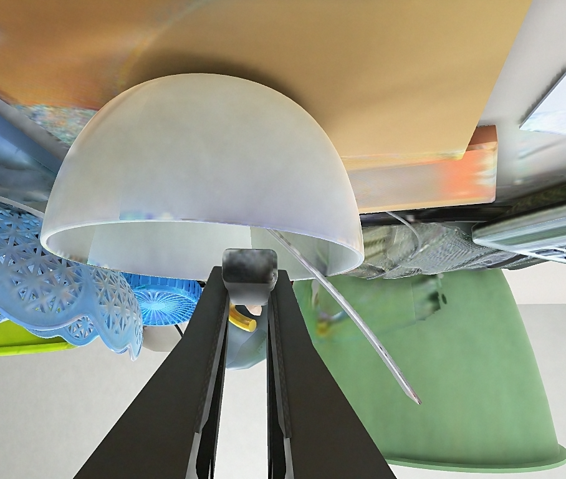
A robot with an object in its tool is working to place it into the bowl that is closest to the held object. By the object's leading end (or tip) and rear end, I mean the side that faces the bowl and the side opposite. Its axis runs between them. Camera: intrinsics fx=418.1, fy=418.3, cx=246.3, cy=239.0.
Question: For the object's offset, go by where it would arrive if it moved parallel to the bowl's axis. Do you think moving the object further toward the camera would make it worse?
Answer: Yes
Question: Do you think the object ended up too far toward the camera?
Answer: Yes
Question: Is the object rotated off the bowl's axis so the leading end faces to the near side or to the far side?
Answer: far side
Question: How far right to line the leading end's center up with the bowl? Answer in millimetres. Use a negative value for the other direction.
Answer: -13.4
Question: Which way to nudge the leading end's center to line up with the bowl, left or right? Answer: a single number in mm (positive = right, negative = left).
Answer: -13.4
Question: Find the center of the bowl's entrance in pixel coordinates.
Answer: x=209, y=261
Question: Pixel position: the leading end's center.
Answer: x=249, y=267
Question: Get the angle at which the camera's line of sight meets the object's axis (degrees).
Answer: 78
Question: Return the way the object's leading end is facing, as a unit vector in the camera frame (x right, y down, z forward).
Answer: [0.02, -0.96, 0.27]
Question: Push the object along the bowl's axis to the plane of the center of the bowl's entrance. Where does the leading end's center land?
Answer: x=249, y=254
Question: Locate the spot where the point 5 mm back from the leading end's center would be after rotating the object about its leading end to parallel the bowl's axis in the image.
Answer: x=249, y=283
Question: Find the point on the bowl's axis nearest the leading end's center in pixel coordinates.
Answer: x=208, y=273
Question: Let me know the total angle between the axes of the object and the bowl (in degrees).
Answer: 2
